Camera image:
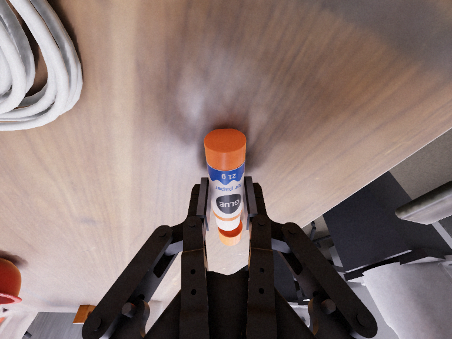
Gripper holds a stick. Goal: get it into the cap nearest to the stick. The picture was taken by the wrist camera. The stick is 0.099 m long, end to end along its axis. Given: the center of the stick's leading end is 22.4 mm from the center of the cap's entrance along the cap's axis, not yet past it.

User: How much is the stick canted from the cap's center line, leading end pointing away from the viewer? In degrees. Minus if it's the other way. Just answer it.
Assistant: -3.3

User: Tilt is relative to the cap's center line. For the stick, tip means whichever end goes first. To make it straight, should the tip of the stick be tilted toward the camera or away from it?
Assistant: The tip should be tilted 3.3° away from the camera.
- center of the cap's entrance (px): [230, 225]
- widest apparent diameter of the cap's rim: 22 px
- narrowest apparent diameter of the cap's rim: 21 px
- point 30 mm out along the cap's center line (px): [230, 211]

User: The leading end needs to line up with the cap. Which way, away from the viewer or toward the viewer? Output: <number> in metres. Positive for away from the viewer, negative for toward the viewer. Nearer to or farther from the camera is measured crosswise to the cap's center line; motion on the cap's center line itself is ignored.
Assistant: 0.005

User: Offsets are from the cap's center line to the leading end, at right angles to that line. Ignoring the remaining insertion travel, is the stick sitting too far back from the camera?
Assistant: No.
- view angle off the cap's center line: 26.2°
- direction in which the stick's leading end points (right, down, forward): [0.03, 0.72, 0.69]
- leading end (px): [227, 219]
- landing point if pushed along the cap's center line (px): [228, 229]
